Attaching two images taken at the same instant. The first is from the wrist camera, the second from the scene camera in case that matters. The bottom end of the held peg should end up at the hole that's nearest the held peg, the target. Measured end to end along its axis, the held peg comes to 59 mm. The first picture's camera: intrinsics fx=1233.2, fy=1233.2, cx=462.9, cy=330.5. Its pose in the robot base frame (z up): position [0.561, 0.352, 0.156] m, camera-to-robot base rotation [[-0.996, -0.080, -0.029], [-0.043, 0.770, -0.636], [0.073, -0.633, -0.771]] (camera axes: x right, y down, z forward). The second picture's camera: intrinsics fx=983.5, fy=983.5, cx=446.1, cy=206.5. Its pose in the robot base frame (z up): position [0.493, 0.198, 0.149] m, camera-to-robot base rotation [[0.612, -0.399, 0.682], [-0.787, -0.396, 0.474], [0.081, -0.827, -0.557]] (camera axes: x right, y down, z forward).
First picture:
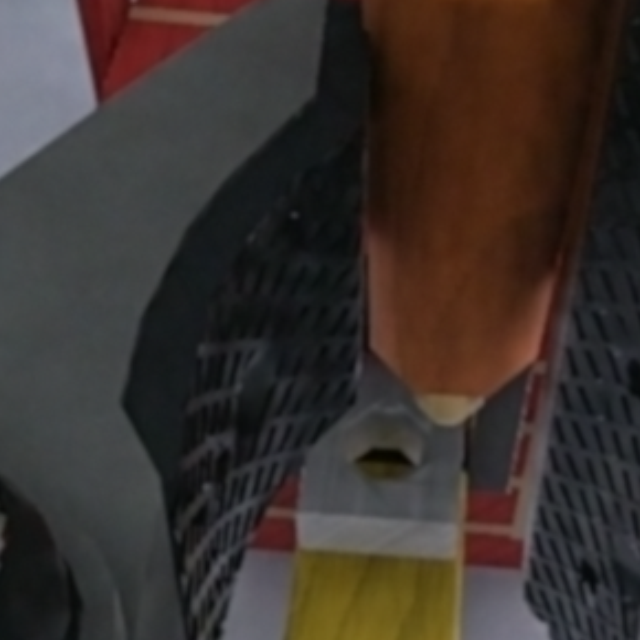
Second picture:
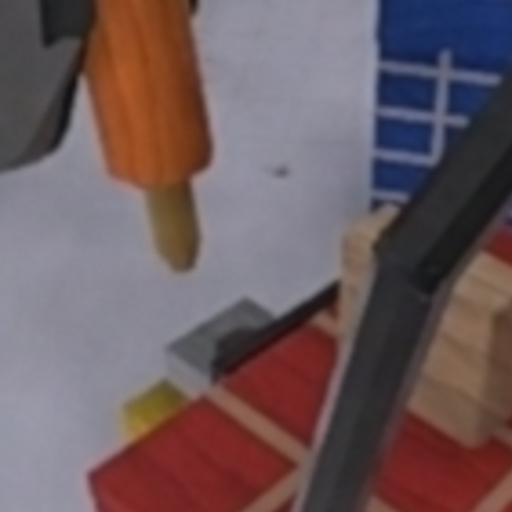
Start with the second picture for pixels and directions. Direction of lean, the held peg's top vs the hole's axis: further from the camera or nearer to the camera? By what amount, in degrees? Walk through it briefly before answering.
Leading end at [184, 268]
30 mm back along its center line: [140, 57]
If it were straight, that would be at [167, 68]
The difference has a component of 16.0 px further from the camera
At about 3.67 px/mm, that's 16.0 / 3.67 = 4.4 mm
Its top leans asin(4.4 / 30) = 8° that way, so its leading end points nearer to the camera
Answer: 8° further

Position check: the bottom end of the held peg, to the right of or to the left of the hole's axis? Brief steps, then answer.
Leading end at [184, 268], hole at [247, 347]
Gap along the axis ≈ 14.6 mm
Pushed straight in, it lands at [190, 349]
Its miss has a component of 56.5 px to the left
Scale that way ≈ 7.11 px/mm
Offset = 56.5 / 7.11 = 7.9 mm
Answer: left

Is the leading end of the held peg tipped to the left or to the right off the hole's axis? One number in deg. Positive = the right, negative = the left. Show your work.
Leading end at [184, 268]
30 mm back along its center line: [140, 57]
If it were straight, that would be at [167, 68]
The difference has a component of 27.0 px to the left
At about 8.64 px/mm, that's 27.0 / 8.64 = 3.1 mm
Its top leans asin(3.1 / 30) = 6° that way, so its leading end points to the right
Answer: +6

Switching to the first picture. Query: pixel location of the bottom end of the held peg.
[446, 409]

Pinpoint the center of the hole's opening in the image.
[385, 444]

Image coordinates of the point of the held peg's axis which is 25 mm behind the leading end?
[461, 262]

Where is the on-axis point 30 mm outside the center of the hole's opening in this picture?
[394, 243]

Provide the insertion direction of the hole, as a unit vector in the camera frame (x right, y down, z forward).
[-0.07, 0.63, 0.77]

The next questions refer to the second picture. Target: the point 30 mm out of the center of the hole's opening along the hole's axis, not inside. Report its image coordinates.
[240, 172]

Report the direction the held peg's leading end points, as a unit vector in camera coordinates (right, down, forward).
[0.05, 0.89, 0.46]

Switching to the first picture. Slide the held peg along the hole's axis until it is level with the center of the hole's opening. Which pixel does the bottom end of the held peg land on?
[437, 494]
